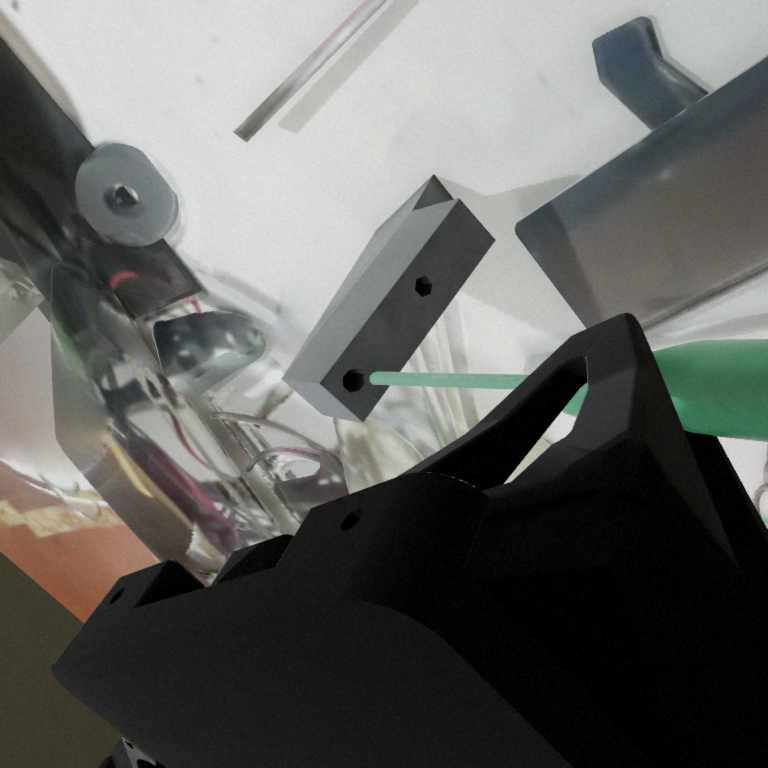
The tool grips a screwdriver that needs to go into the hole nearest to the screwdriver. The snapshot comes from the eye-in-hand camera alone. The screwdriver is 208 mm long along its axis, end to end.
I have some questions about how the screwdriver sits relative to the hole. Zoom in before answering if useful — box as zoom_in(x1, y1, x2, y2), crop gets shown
zoom_in(320, 320, 420, 420)
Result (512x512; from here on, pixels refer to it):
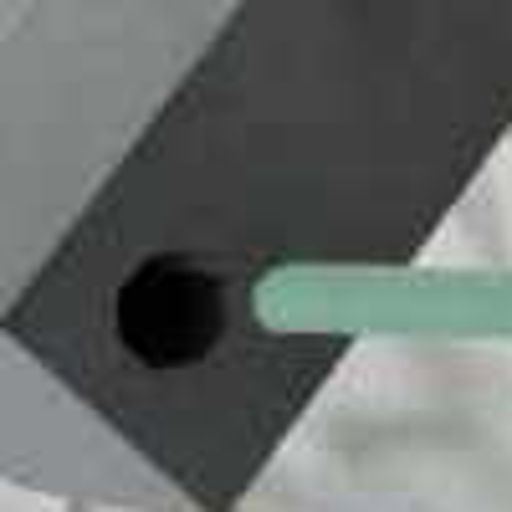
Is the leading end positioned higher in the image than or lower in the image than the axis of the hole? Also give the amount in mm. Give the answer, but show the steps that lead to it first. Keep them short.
Leading end at x=283, y=296, hole at x=173, y=307
Gap along the axis ≈ 16.9 mm
Pushed straight in, it lands at x=181, y=287
Its miss has a component of 21.1 px up in the image
Scale that way ≈ 12.74 px/mm
Offset = 21.1 / 12.74 = 1.7 mm
Final answer: higher, 1.7 mm
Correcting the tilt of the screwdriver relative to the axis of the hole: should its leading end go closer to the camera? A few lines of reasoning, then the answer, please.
If it were straight, the screwdriver would be seen about 28° from end-on
It's seen about 21° from end-on
Its tail end leans 28 - 21 = 7° closer to the camera, so its leading end points farther from the camera
Final answer: yes
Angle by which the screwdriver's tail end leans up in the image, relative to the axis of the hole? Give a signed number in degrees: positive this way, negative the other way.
1
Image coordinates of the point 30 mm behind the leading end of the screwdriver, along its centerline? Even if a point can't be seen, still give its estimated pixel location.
x=441, y=303
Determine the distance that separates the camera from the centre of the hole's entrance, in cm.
31.4 cm
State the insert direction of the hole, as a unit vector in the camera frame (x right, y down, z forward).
[-0.48, -0.05, 0.87]
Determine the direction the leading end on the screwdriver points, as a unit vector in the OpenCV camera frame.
[-0.37, -0.02, 0.93]
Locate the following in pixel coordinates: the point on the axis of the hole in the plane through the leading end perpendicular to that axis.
x=275, y=317
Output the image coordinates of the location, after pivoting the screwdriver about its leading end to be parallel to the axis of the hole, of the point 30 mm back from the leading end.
x=492, y=315
